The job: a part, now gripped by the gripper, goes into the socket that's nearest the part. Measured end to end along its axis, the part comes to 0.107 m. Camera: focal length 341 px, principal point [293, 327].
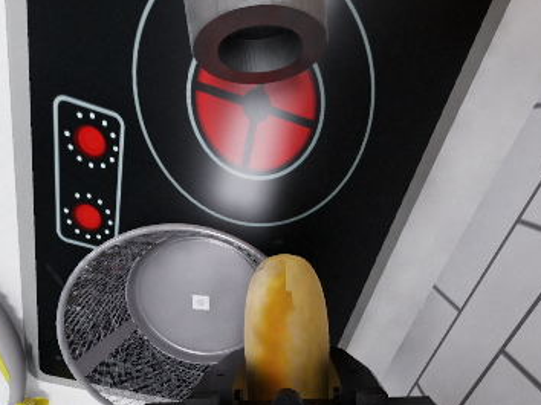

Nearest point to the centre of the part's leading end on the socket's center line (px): [283, 254]
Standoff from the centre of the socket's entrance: 68 mm
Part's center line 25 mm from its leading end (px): [285, 314]
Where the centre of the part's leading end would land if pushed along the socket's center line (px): [262, 64]

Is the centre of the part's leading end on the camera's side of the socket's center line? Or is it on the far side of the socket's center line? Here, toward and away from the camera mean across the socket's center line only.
Far side
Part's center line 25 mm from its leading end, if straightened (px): [290, 313]

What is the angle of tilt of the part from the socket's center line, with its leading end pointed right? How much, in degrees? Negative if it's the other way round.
5

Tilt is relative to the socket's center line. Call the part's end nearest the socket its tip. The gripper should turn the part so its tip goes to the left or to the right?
So the tip goes to the left.
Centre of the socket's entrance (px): [260, 51]
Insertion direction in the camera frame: [-0.11, -0.97, -0.22]
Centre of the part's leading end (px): [283, 253]
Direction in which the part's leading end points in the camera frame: [-0.03, -0.98, -0.21]
